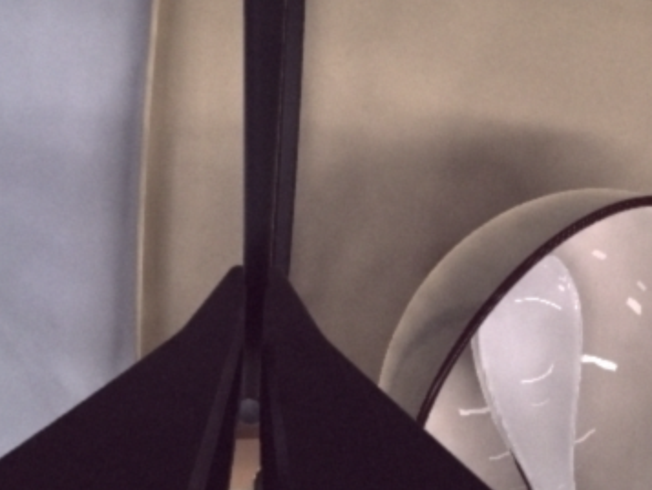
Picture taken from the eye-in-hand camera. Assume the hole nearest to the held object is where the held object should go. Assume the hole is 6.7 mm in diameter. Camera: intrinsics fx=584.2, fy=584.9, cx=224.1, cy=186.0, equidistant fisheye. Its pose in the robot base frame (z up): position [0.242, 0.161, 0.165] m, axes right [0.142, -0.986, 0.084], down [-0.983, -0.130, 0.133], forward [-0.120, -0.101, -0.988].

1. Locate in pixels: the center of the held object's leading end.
[251, 393]
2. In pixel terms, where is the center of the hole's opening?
[249, 411]
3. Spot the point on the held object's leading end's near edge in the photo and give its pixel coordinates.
[248, 400]
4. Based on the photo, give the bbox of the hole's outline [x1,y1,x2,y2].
[235, 399, 263, 424]
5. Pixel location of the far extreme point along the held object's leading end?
[253, 385]
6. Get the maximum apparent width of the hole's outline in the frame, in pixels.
28 px
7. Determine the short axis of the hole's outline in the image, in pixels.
25 px
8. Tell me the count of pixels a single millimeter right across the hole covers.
4.3
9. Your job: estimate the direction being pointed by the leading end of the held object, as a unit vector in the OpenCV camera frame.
[0.02, 0.75, 0.66]
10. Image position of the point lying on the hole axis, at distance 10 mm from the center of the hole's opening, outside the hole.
[256, 391]
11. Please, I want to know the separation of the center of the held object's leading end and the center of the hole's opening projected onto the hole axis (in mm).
4 mm
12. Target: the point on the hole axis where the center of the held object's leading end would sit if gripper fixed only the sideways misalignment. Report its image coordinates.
[252, 404]
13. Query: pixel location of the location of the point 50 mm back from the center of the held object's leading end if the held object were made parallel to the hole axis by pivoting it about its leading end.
[293, 250]
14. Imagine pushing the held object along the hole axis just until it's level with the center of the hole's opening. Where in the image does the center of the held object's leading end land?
[249, 400]
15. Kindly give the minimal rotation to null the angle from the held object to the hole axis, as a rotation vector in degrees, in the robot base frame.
[4, 0, -6]
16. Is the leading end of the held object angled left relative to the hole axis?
no
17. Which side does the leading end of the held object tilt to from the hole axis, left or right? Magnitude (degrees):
right, 7 deg
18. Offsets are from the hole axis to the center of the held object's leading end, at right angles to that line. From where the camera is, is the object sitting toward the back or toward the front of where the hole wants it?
back
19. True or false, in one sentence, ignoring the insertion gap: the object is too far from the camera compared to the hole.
True, it is too far from the camera.
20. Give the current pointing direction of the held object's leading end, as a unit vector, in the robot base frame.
[-0.81, -0.18, -0.55]
